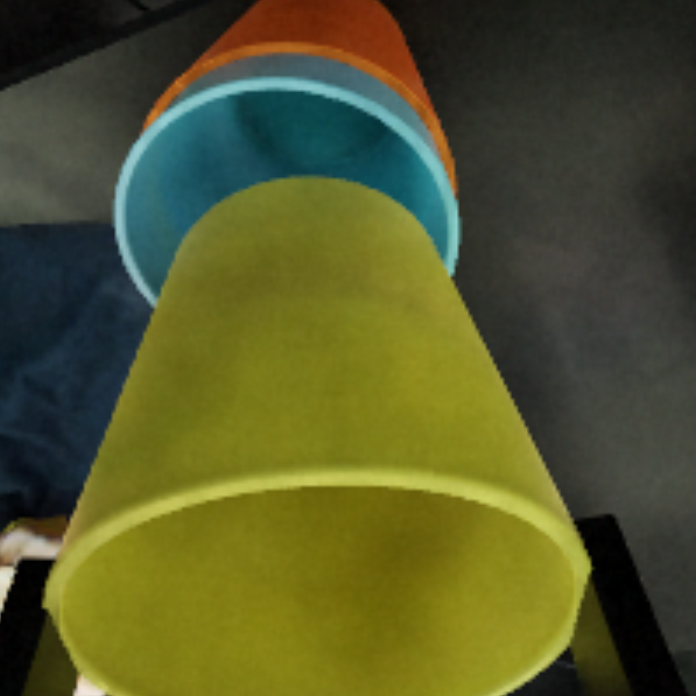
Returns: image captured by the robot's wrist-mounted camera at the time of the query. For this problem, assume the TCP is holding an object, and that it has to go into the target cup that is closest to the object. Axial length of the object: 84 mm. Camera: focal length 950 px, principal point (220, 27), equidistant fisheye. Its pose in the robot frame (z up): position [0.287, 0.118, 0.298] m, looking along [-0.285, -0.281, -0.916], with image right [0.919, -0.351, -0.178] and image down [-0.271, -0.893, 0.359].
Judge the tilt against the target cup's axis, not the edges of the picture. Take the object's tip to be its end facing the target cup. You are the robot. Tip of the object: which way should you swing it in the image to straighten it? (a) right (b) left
a

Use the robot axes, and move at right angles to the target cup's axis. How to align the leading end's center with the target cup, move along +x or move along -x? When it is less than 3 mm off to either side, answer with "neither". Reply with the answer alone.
-x

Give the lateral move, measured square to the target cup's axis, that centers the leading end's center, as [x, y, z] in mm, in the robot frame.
[-6.6, 1.8, 0.0]

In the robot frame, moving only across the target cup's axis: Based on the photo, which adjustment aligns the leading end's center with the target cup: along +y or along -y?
+y

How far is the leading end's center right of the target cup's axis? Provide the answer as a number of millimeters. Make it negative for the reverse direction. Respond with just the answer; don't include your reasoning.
7

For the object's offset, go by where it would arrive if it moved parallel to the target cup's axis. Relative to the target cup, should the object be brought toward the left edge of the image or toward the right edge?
It should be brought toward the left edge.

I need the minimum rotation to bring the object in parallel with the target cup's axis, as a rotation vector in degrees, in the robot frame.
[-5, -6, 0]

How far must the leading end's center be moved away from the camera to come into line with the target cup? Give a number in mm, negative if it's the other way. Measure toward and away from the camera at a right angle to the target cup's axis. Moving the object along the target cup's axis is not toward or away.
1

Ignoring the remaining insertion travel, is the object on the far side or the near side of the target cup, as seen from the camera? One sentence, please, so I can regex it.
It is on the near side.

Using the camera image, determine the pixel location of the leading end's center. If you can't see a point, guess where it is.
(305, 284)

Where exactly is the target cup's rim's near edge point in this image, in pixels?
(309, 91)

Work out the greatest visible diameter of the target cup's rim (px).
327 px

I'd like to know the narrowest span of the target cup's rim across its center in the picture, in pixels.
269 px

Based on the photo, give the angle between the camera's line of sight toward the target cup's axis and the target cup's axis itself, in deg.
34.4°

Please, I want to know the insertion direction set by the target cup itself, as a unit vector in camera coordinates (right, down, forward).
[0.18, -0.36, 0.92]

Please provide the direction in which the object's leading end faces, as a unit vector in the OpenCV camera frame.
[0.04, -0.40, 0.92]

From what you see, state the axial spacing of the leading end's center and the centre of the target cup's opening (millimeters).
17 mm

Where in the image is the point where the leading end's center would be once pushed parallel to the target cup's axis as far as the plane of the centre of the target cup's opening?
(313, 238)
